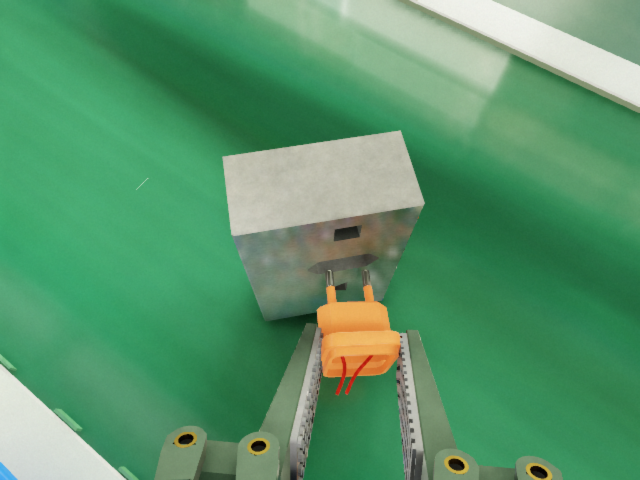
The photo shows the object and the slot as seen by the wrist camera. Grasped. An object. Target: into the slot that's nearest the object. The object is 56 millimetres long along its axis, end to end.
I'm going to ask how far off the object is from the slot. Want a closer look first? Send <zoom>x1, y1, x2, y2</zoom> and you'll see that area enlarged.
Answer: <zoom>200, 220, 450, 470</zoom>
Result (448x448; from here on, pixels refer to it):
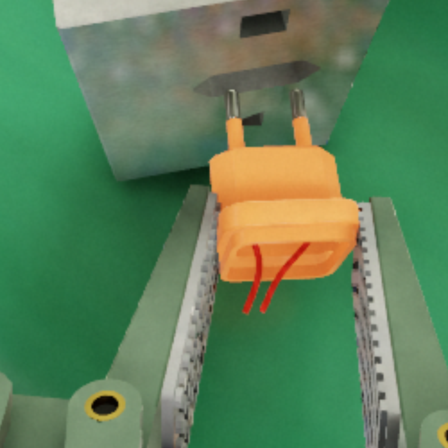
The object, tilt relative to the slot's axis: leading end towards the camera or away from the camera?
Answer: Away
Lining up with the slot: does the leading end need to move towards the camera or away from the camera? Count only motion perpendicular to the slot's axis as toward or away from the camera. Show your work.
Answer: Leading end at (263, 90), slot at (256, 79)
Gap along the axis ≈ 2.3 mm
Pushed straight in, it lands at (261, 83)
Its miss has a component of 4.8 px away from the camera
Scale that way ≈ 1.35 px/mm
Offset = 4.8 / 1.35 = 3.6 mm
Answer: Towards
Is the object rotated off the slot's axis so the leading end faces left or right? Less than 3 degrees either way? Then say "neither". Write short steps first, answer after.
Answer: Leading end at (263, 90)
50 mm back along its center line: (288, 278)
If it were straight, that would be at (307, 281)
The difference has a component of 17.5 px left
At about 4.24 px/mm, that's 17.5 / 4.24 = 4.1 mm
Its back end leans asin(4.1 / 50) = 5° that way, so its leading end points right
Answer: Right
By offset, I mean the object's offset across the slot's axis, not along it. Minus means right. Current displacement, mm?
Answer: -1.1 mm
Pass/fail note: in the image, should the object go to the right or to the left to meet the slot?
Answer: To the left
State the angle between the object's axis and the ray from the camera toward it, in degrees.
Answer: 61
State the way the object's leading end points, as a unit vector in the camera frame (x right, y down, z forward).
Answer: [-0.08, -0.83, 0.55]
